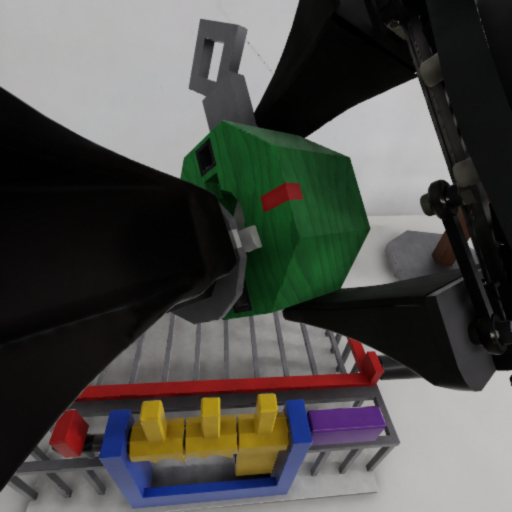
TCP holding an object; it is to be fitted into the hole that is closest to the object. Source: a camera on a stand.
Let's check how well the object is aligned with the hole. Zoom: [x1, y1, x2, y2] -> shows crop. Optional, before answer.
[120, 80, 370, 330]
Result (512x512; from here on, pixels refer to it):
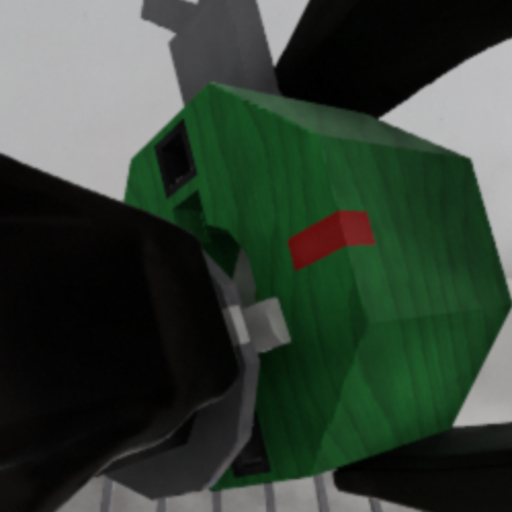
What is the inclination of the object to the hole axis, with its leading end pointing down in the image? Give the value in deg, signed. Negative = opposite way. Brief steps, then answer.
Leading end at (207, 350)
10 mm back along its center line: (164, 359)
If it were straight, that would be at (155, 357)
The difference has a component of 2.1 px down in the image
At about 6.47 px/mm, that's 2.1 / 6.47 = 0.3 mm
Its tail end leans asin(0.3 / 10) = 2° that way, so its leading end points up in the image
Answer: -2
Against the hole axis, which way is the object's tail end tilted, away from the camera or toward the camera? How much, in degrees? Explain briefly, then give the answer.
Leading end at (207, 350)
10 mm back along its center line: (164, 359)
If it were straight, that would be at (155, 357)
The difference has a component of 7.4 px toward the camera
At about 3.5 px/mm, that's 7.4 / 3.5 = 2.1 mm
Its tail end leans asin(2.1 / 10) = 12° that way, so its leading end points away from the camera
Answer: Toward, 12 degrees
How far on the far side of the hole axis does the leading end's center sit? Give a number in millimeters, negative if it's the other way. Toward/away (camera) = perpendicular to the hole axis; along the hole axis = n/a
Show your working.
Leading end at (207, 350), hole at (209, 298)
Gap along the axis ≈ 4.8 mm
Pushed straight in, it lands at (230, 346)
Its miss has a component of 14.5 px toward the camera
Scale that way ≈ 3.54 px/mm
Offset = 14.5 / 3.54 = 4.1 mm
Answer: -4.1
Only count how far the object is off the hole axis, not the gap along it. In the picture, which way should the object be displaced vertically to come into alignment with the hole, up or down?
Up
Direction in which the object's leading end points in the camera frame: [0.57, -0.15, 0.81]
